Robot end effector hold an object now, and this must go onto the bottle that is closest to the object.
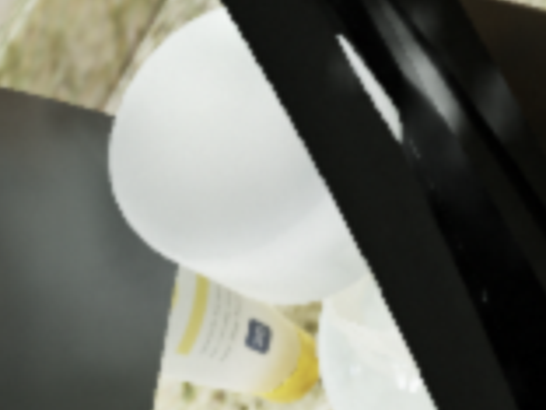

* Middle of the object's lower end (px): [297, 184]
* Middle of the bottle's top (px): [383, 267]
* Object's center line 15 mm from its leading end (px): [239, 135]
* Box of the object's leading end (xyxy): [192, 74, 417, 305]
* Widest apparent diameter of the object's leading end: 245 px
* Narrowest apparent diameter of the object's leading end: 210 px
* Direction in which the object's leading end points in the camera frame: [0.47, 0.41, 0.78]
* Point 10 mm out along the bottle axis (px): [359, 244]
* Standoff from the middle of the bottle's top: 31 mm
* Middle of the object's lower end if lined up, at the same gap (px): [294, 181]
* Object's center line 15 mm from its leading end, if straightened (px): [234, 122]
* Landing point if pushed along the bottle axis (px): [386, 269]

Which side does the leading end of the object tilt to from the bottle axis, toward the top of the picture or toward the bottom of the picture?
Up

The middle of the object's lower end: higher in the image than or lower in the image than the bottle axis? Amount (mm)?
Lower, 1 mm

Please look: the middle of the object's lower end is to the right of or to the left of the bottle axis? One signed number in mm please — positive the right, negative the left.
0

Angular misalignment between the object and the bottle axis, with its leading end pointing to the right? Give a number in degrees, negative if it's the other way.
-2.3
